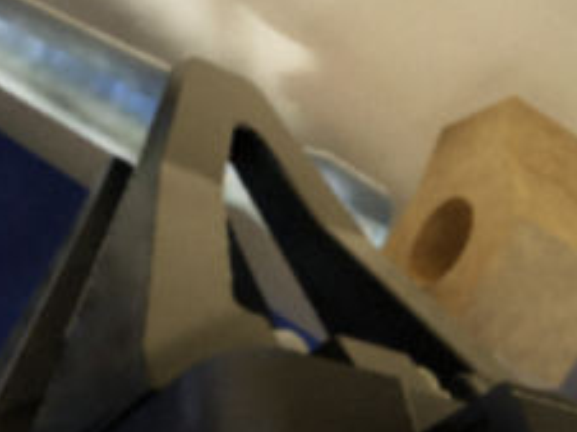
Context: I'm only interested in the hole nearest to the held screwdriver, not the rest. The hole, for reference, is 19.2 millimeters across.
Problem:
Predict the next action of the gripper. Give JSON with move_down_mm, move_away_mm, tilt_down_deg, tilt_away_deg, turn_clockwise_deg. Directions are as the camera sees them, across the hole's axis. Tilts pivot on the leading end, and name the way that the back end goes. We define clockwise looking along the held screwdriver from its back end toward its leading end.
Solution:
{"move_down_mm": -5.6, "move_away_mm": 8.8, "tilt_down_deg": -1, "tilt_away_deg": 6, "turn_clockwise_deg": 0}
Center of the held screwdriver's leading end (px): (361, 230)
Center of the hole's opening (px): (439, 240)
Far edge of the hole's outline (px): (419, 230)
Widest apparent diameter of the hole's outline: 99 px
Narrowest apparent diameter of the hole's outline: 48 px
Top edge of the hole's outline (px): (464, 197)
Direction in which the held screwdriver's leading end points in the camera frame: [0.79, 0.46, 0.41]
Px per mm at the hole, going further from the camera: 2.5
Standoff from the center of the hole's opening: 20 mm
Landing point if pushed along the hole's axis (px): (445, 277)
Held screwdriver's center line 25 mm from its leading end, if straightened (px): (244, 164)
